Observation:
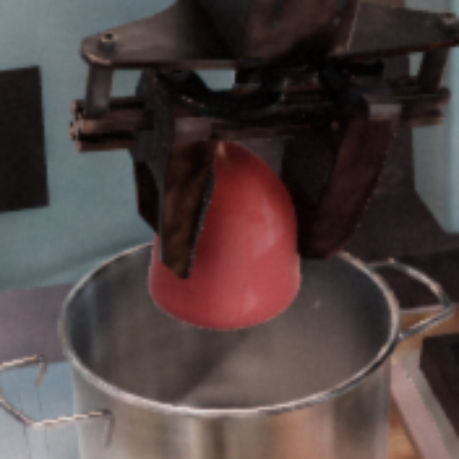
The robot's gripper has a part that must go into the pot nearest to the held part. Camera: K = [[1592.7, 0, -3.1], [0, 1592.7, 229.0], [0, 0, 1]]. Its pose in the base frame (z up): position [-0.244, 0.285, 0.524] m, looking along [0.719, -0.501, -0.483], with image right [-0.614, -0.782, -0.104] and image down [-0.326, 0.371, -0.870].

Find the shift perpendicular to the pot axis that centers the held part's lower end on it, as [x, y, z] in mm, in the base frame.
[-3.0, 3.3, 0.0]
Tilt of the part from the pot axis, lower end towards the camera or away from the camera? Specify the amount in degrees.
Towards, 3.5°
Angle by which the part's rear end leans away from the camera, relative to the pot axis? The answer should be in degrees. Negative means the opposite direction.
3.5
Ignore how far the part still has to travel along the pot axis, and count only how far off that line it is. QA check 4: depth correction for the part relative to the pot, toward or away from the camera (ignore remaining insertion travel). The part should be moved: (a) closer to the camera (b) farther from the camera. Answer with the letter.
a
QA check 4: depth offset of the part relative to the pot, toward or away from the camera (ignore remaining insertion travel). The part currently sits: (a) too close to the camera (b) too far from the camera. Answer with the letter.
b
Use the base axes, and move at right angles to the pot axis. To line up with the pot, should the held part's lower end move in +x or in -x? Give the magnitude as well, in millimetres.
-x, 3.0 mm
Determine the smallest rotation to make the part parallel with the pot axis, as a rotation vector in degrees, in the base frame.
[-3, -2, 0]
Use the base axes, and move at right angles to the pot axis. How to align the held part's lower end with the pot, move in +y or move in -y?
+y
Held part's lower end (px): (227, 296)
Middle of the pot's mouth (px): (226, 313)
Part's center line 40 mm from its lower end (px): (225, 164)
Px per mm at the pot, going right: 3.7
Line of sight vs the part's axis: 61.6°
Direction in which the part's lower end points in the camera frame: [0.08, 0.90, 0.43]
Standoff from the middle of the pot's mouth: 2.5 mm
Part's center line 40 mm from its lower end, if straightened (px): (221, 168)
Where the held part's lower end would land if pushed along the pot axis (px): (227, 304)
